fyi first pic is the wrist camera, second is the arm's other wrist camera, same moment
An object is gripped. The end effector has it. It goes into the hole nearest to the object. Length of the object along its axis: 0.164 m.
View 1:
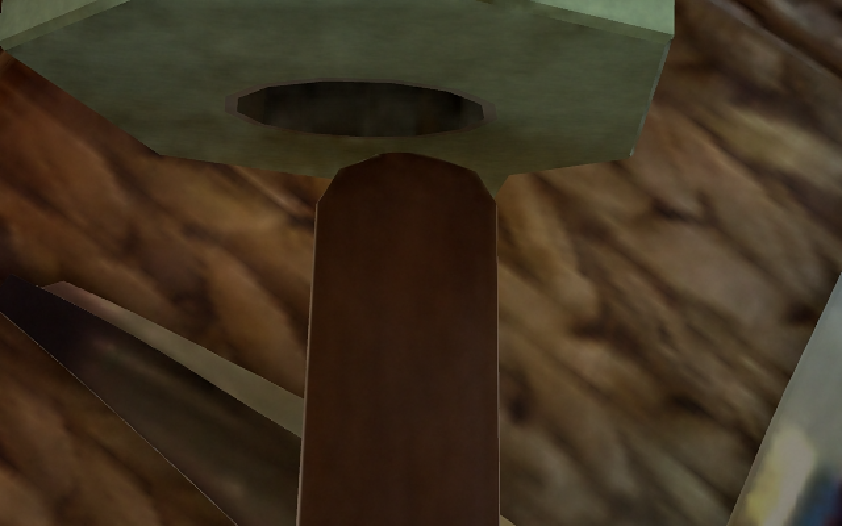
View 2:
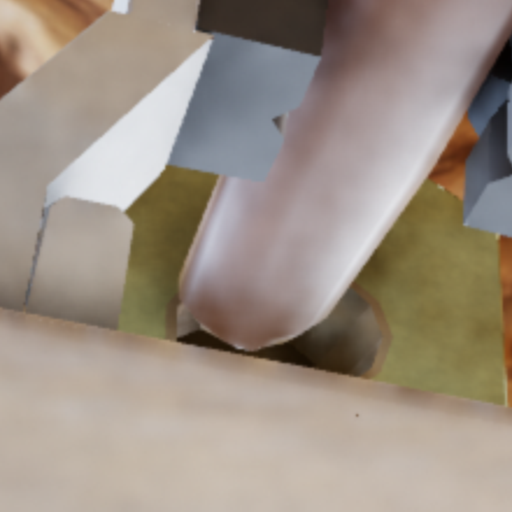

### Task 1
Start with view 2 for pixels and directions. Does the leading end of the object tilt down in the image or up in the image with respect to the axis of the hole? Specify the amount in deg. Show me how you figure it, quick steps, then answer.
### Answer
Leading end at [249, 306]
50 mm back along its center line: [377, 80]
If it were straight, that would be at [384, 118]
The difference has a component of 37.6 px up in the image
At about 10.57 px/mm, that's 37.6 / 10.57 = 3.6 mm
Its rear end leans asin(3.6 / 50) = 4° that way, so its leading end points down in the image
Final answer: Down, 4°
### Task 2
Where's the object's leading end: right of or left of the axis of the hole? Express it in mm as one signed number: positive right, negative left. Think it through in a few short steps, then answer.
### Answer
Leading end at [249, 306], hole at [281, 330]
Gap along the axis ≈ 4.7 mm
Pushed straight in, it lands at [240, 320]
Its miss has a component of 42.5 px left
Scale that way ≈ 9.02 px/mm
Offset = 42.5 / 9.02 = 4.7 mm
Final answer: -4.7
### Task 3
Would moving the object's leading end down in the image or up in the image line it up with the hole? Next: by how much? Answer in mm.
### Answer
Down, 0.6 mm
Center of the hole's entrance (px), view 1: [357, 111]
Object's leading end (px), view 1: [406, 163]
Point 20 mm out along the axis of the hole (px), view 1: [344, 328]
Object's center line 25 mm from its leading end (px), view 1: [398, 440]
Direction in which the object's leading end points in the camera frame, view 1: [0.03, -1.00, 0.09]
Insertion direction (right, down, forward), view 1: [0.05, -0.99, 0.16]
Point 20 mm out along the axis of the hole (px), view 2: [329, 269]
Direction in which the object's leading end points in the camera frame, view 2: [-0.33, 0.46, 0.82]
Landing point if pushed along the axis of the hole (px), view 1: [409, 114]
